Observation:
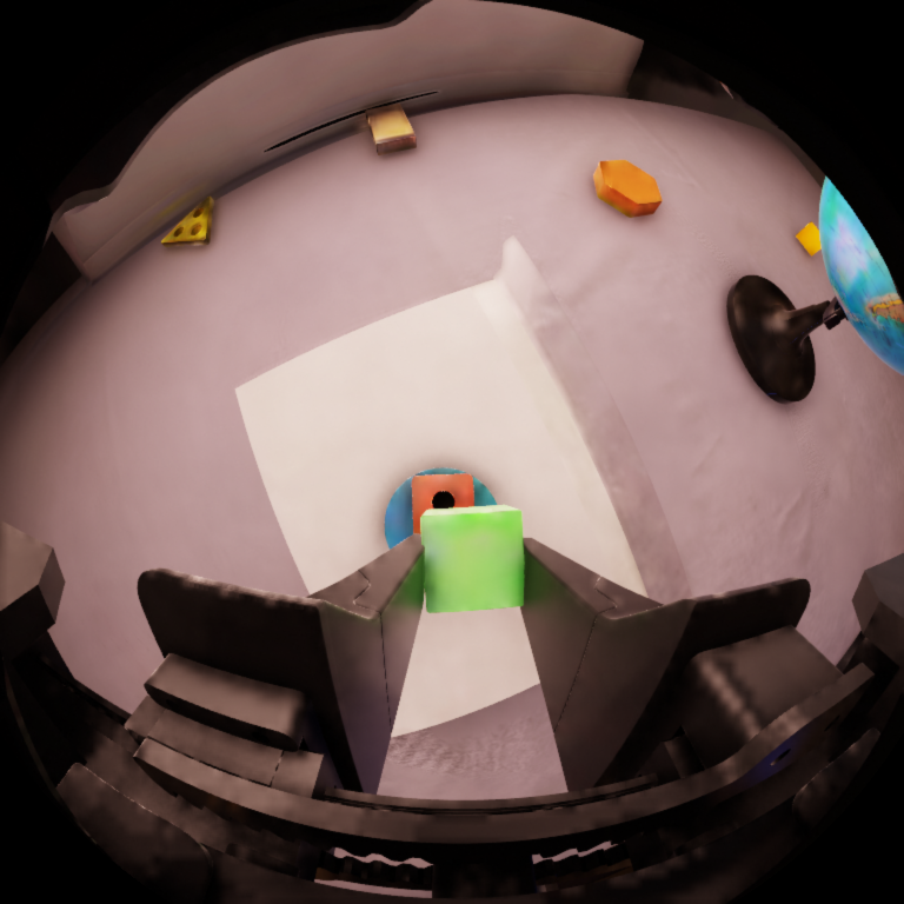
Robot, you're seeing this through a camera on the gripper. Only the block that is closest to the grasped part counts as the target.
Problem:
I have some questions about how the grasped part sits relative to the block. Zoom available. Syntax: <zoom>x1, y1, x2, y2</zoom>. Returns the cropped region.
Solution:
<zoom>370, 440, 560, 630</zoom>
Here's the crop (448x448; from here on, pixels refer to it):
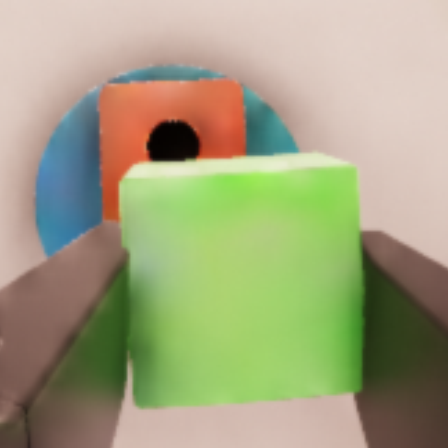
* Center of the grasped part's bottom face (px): (232, 252)
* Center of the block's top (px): (175, 204)
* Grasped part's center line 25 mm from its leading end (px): (244, 287)
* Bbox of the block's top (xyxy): [96, 77, 253, 327]
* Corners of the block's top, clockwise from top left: (96, 83), (243, 77), (253, 321), (107, 327)
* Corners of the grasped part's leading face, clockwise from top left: (131, 163), (320, 151), (329, 335), (143, 348)
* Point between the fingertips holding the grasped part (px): (223, 266)
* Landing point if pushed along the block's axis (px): (220, 229)
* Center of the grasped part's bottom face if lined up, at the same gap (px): (175, 221)
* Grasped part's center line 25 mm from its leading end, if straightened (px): (246, 282)
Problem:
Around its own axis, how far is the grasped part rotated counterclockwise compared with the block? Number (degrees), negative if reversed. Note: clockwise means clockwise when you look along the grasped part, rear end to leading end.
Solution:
1
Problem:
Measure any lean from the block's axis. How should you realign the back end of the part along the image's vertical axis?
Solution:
Tilt it up
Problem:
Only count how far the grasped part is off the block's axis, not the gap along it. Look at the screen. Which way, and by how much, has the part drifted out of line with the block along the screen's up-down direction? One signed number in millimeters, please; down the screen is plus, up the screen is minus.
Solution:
+4.4 mm
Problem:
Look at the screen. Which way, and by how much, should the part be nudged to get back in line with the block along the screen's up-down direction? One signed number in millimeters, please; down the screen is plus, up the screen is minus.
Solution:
-4.4 mm
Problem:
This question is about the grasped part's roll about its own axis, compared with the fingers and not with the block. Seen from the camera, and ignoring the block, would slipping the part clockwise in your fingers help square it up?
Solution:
Yes
